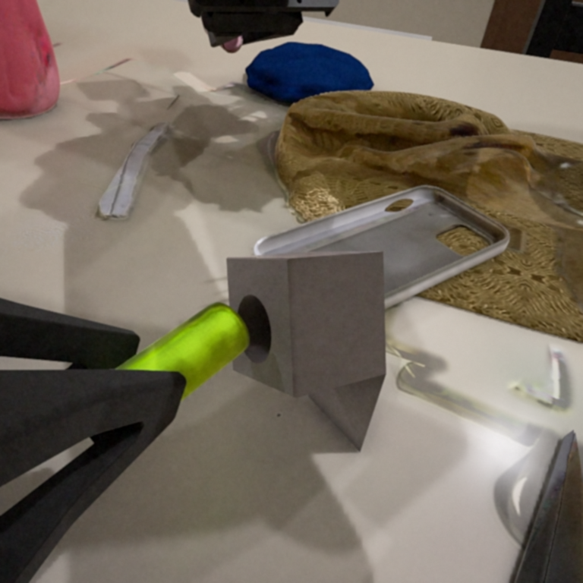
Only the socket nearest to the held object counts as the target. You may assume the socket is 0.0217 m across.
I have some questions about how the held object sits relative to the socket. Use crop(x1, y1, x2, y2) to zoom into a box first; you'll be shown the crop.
crop(140, 230, 340, 430)
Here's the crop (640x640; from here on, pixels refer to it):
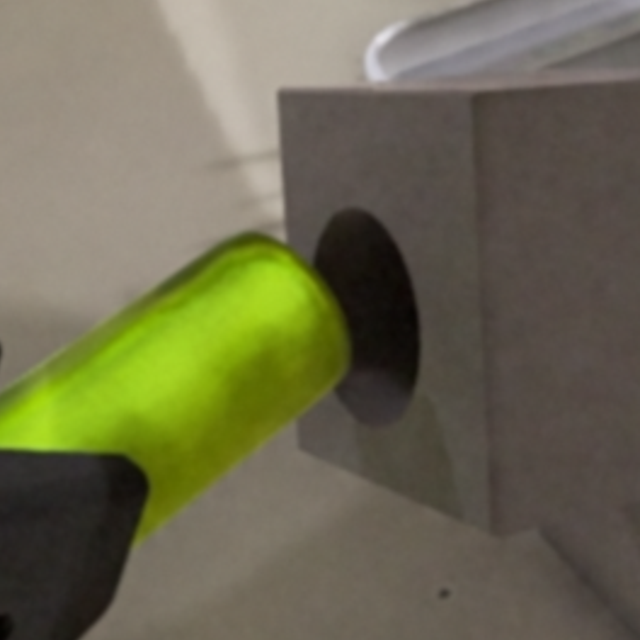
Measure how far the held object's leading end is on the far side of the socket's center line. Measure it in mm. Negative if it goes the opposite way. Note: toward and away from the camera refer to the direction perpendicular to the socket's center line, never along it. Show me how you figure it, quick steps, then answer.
Leading end at (293, 302), socket at (362, 318)
Gap along the axis ≈ 7.4 mm
Pushed straight in, it lands at (361, 292)
Its miss has a component of 3.2 px to the near side
Scale that way ≈ 4.89 px/mm
Offset = 3.2 / 4.89 = 0.7 mm
=> -0.7
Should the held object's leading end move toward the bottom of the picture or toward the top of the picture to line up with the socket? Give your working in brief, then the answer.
Leading end at (293, 302), socket at (362, 318)
Gap along the axis ≈ 7.4 mm
Pushed straight in, it lands at (361, 292)
Its miss has a component of 25.7 px toward the top of the picture
Scale that way ≈ 10.32 px/mm
Offset = 25.7 / 10.32 = 2.5 mm
=> down
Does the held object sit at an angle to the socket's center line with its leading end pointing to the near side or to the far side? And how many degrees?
3 degrees to the far side
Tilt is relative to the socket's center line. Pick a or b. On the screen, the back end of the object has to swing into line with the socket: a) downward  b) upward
b
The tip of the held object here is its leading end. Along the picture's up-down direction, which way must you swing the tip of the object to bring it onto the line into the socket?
Downward
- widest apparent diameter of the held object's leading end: 179 px
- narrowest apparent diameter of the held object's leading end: 81 px
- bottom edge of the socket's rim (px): (379, 429)
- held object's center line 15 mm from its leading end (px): (171, 393)
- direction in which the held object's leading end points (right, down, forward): [0.66, -0.50, 0.56]
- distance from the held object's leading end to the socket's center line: 2.6 mm
